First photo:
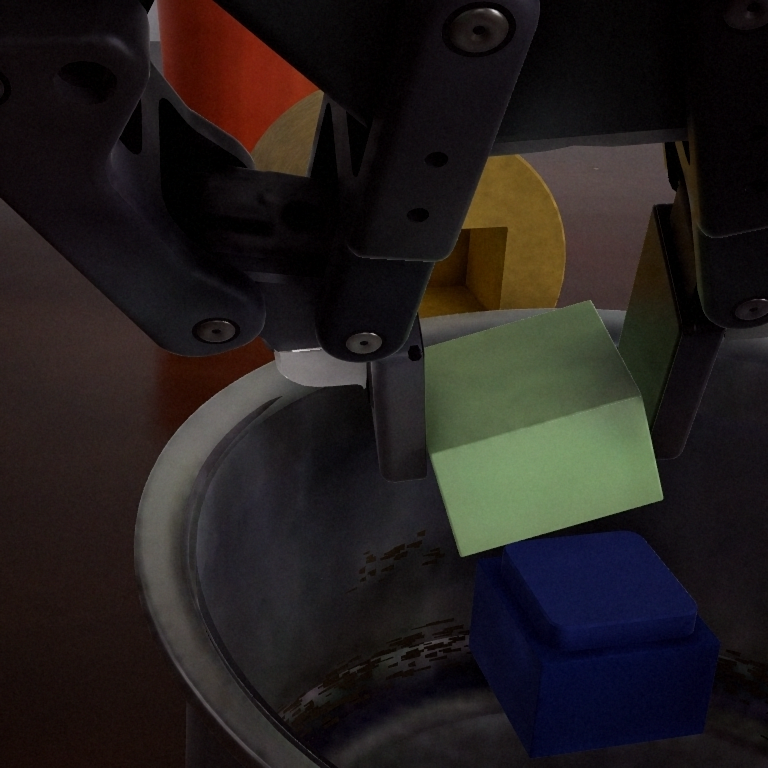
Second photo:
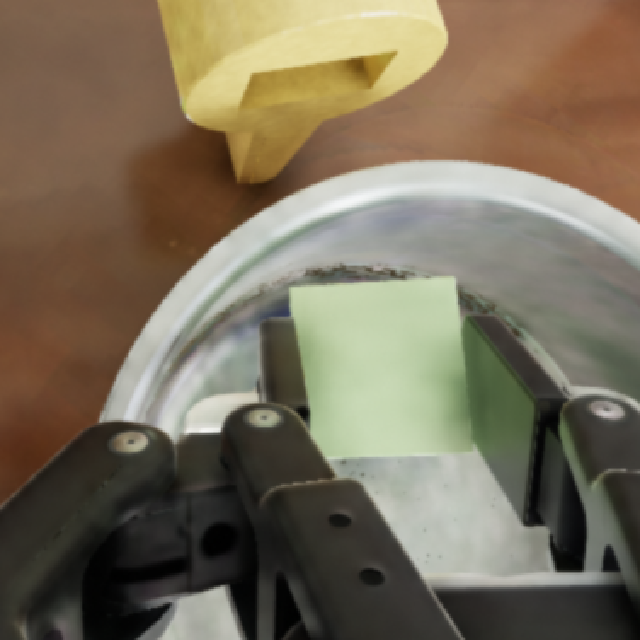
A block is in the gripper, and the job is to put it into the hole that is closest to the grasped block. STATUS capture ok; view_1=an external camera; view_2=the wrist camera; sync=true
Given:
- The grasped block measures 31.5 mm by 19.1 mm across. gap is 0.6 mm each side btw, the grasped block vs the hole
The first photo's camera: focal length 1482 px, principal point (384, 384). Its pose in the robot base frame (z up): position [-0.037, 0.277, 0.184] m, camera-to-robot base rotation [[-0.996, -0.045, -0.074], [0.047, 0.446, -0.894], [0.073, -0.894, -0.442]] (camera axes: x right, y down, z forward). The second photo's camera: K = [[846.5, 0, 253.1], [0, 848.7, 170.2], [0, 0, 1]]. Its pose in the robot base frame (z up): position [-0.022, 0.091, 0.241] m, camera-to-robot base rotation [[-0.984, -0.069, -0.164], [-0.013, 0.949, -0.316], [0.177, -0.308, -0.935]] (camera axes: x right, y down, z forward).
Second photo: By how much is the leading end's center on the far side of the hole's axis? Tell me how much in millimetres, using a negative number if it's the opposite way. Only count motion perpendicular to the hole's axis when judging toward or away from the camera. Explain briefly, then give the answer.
The second photo: leading end at (372, 288), hole at (315, 81)
The first photo: leading end at (509, 375), hole at (423, 280)
Let g be the gap along the axis, d the offset away from the second photo's camera, and s the offset to the right in the second photo
s ≈ 0.0 mm
In the second photo it looks 42.9 mm out along the axis: 0.94 g + 0.34 d = 42.9
In the first photo it looks 21.0 mm out along the axis: 0.5 g + 0.81 d + 0.31 s = 21.0
Solving: g = 46.7 mm, d = -2.9 mm
So: -2.9
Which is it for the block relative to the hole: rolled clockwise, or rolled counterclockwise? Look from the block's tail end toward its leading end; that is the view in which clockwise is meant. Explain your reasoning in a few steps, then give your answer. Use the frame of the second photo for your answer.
Across its leading end, its midline runs from (294, 293) to (452, 282)
Matched to the hole, that would run from (296, 289) to (446, 286)
So it's rolled about 19° counterclockwise
So: Counterclockwise
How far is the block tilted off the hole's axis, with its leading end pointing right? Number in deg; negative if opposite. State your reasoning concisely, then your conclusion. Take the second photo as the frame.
Leading end at (372, 288)
30 mm back along its center line: (385, 444)
If it were straight, that would be at (414, 440)
The difference has a component of 29.4 px left
At about 5.23 px/mm, that's 29.4 / 5.23 = 5.6 mm
Its tail end leans asin(5.6 / 30) = 11° that way, so its leading end points right
So: +11
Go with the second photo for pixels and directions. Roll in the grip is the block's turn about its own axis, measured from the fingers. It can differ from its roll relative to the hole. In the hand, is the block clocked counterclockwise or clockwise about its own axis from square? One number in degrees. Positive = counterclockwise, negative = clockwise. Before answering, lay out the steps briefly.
Across its leading end, its midline runs from (294, 293) to (452, 282)
Square in the fingers, that would run from (294, 290) to (449, 285)
So it's rolled about 12° counterclockwise
So: +12
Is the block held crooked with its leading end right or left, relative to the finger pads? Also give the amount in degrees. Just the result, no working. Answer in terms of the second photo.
Left, 2°
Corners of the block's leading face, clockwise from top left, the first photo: (402, 353), (590, 298), (612, 396), (431, 448)
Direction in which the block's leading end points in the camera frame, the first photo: [-0.11, -0.48, 0.87]
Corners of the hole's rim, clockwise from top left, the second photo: (251, 73), (399, 50), (370, 88), (236, 110)
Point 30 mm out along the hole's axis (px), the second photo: (351, 211)
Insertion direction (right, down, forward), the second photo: [-0.23, -0.94, 0.26]
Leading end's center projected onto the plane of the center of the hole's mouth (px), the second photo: (314, 77)
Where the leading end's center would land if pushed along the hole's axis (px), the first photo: (420, 268)
